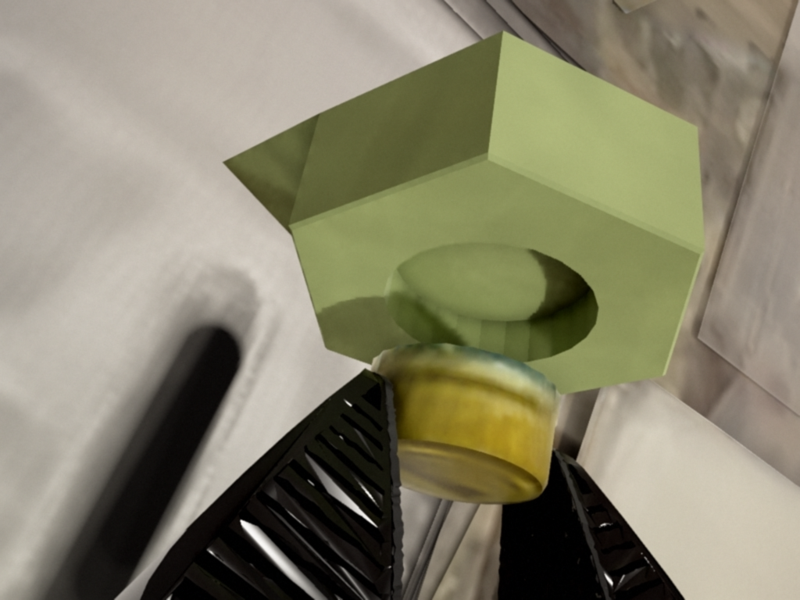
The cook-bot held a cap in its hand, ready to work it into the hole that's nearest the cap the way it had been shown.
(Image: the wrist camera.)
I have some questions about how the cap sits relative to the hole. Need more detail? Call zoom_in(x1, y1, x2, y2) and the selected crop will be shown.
zoom_in(240, 160, 680, 600)
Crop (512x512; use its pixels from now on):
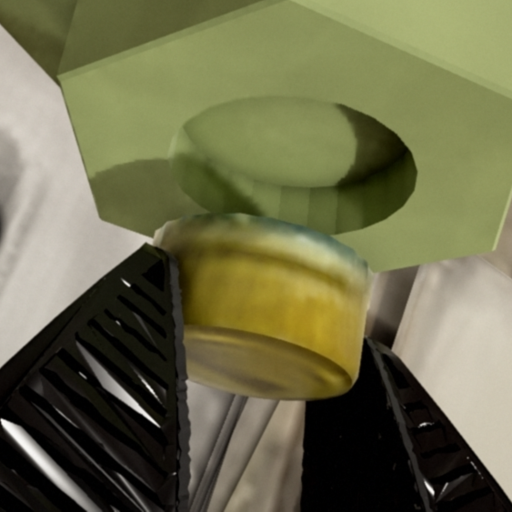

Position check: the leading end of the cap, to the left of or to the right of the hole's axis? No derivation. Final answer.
left

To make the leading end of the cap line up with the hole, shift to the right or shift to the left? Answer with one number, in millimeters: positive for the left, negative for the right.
-2
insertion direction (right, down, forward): [0.14, -0.82, 0.56]

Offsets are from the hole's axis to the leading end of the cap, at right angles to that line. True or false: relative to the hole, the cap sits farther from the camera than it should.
True

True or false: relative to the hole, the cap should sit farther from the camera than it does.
False
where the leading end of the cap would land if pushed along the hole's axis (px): [270, 186]
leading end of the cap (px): [261, 263]
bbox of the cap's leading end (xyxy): [152, 212, 374, 306]
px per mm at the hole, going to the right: 7.8
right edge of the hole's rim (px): [416, 186]
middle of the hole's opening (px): [290, 172]
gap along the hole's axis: 12 mm
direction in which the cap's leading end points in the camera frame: [0.20, -0.87, 0.45]

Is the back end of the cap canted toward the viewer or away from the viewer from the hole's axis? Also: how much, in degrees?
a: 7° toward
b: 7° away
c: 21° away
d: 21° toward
b

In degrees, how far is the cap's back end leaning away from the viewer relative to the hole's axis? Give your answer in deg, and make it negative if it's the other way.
7
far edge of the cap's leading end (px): [258, 301]

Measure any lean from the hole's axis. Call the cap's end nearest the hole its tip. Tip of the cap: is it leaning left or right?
Right.

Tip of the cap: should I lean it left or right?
Left.
